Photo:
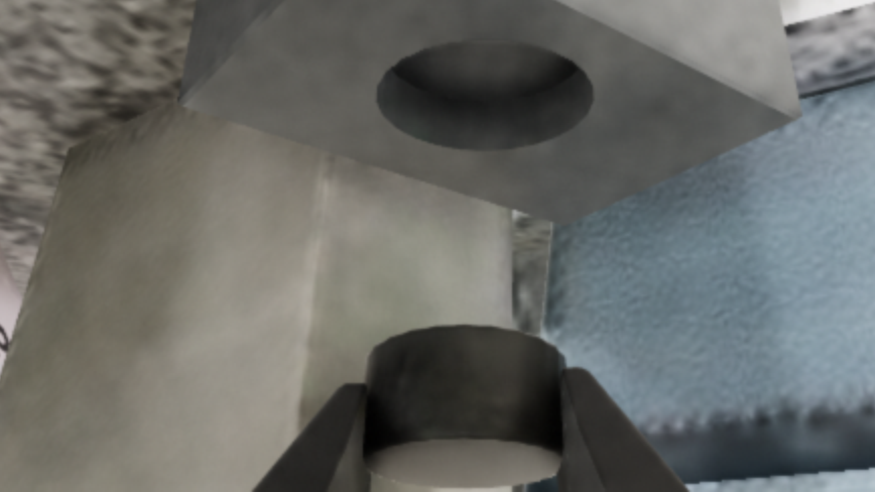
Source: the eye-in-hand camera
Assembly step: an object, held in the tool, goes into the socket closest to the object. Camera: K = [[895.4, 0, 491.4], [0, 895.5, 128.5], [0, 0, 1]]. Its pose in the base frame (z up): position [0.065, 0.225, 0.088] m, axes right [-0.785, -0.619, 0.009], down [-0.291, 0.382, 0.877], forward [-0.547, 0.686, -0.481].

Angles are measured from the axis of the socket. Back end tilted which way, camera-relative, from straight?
Toward the camera.

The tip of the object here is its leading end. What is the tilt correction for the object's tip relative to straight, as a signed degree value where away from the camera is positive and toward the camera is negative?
-5°

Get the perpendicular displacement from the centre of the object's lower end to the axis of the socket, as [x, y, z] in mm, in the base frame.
[8.1, -14.7, 0.0]

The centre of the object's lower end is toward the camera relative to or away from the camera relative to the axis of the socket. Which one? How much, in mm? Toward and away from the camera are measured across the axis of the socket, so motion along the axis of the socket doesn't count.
Away, 16.6 mm

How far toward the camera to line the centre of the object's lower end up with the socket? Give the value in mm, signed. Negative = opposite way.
16.6

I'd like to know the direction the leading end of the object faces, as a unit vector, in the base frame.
[-0.06, 0.07, -1.00]

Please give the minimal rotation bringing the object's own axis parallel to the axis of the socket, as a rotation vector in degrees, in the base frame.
[-4, -4, 0]

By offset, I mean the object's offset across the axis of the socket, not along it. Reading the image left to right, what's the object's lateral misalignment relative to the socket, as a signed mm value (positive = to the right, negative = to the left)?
-2.5 mm

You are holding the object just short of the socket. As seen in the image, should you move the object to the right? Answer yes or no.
Yes

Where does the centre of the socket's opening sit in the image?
(485, 101)

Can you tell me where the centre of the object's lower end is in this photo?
(465, 359)

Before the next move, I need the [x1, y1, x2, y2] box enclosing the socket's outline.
[376, 39, 593, 150]

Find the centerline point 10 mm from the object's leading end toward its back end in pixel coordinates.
(464, 440)

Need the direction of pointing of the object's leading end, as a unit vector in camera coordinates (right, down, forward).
[0.00, -0.83, 0.56]

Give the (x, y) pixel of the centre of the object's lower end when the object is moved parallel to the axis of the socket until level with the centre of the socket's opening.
(466, 160)
